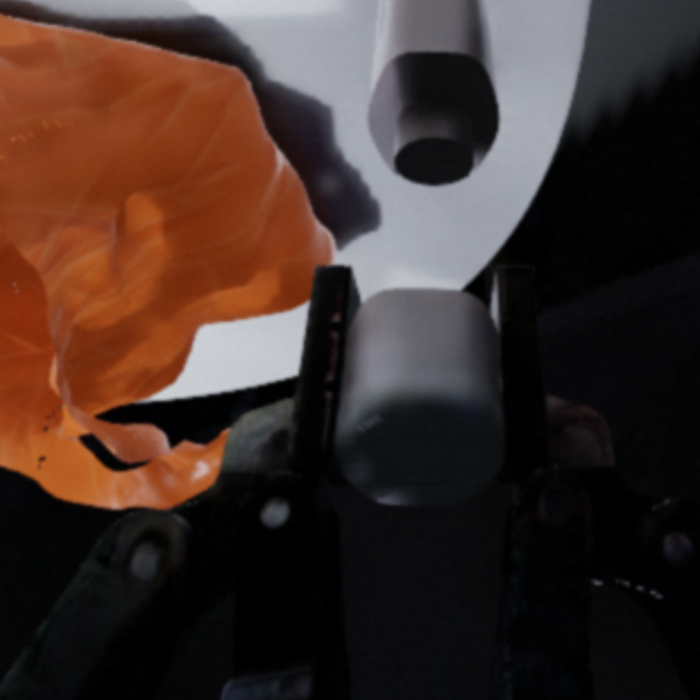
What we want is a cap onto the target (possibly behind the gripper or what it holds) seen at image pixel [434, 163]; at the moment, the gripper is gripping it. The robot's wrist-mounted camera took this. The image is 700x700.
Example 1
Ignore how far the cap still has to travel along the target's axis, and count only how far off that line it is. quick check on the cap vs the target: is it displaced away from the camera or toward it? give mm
away from the camera, 8.7 mm
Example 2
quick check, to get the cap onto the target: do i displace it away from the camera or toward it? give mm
toward the camera, 8.7 mm
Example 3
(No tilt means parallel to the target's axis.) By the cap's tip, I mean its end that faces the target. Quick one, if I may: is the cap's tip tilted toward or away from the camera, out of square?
Away
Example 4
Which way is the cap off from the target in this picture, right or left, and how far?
Left, 2.0 mm
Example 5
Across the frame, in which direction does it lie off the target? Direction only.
left
